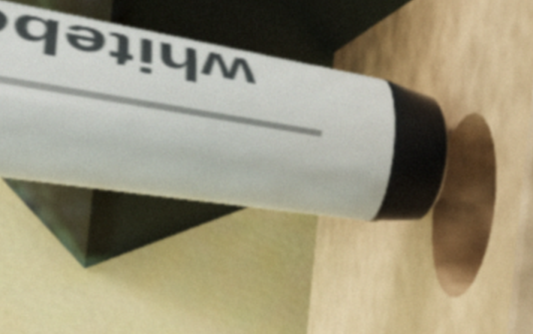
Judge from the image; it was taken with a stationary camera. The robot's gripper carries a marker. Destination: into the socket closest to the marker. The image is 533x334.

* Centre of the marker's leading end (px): (431,160)
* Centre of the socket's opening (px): (461,205)
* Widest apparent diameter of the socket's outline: 186 px
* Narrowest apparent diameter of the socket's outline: 61 px
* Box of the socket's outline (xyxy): [431, 112, 496, 297]
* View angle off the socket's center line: 72°
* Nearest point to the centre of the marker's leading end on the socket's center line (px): (449,203)
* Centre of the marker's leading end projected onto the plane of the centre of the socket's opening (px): (443,162)

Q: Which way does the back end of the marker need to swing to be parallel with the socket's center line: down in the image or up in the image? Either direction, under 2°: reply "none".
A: none

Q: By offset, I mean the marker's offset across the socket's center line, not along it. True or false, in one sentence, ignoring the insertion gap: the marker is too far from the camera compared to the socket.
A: True, it is too far from the camera.

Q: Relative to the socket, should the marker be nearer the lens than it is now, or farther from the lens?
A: Nearer

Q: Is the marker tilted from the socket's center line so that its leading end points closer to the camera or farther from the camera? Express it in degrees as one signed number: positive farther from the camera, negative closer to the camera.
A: 1

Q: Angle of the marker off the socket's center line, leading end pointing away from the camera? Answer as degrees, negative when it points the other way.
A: 1
